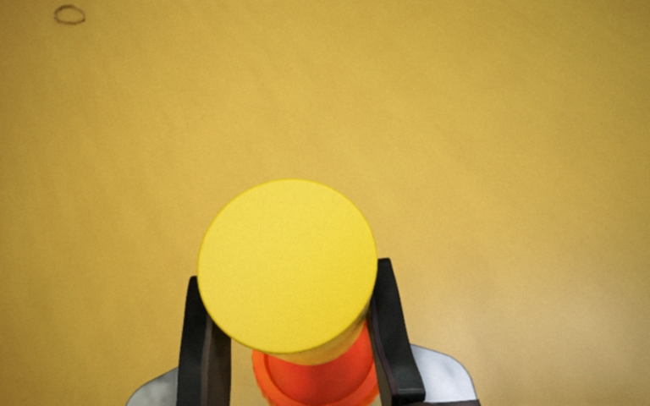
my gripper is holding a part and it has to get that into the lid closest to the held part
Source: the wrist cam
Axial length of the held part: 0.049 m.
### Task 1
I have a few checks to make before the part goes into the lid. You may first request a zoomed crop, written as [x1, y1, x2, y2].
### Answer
[160, 66, 500, 406]
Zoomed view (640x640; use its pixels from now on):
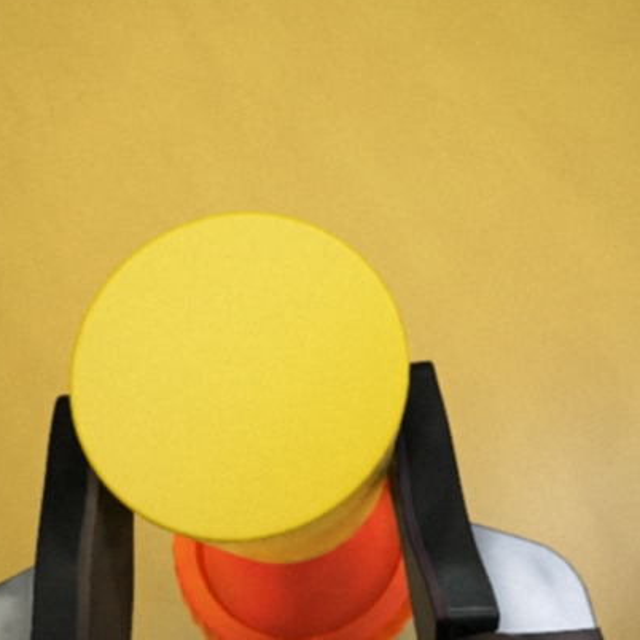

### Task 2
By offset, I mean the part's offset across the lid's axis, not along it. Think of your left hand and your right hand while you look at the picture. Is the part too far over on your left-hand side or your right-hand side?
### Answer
It's too far over on the right-hand side.

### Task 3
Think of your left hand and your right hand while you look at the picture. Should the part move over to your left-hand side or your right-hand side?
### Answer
It should move over to the left-hand side.

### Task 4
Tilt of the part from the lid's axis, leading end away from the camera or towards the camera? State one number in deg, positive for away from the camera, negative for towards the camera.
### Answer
12

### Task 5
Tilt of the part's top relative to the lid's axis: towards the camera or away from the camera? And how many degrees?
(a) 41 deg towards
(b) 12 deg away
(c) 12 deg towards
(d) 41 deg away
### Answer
c

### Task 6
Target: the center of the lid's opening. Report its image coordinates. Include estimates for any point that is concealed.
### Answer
(298, 529)

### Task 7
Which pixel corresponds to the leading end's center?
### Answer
(282, 455)

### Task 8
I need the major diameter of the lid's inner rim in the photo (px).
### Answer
211

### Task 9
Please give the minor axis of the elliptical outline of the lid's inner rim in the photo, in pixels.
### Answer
195

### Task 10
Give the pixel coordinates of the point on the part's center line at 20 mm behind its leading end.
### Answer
(266, 424)

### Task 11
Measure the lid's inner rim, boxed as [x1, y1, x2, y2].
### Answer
[196, 434, 403, 636]

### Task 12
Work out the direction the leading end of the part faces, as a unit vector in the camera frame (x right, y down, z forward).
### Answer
[0.09, 0.39, 0.92]

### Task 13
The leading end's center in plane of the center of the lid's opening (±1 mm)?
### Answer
No

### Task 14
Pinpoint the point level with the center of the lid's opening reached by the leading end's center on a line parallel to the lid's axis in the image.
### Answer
(306, 528)

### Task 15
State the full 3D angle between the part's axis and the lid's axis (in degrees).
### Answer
12

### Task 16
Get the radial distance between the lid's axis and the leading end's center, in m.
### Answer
0.0016
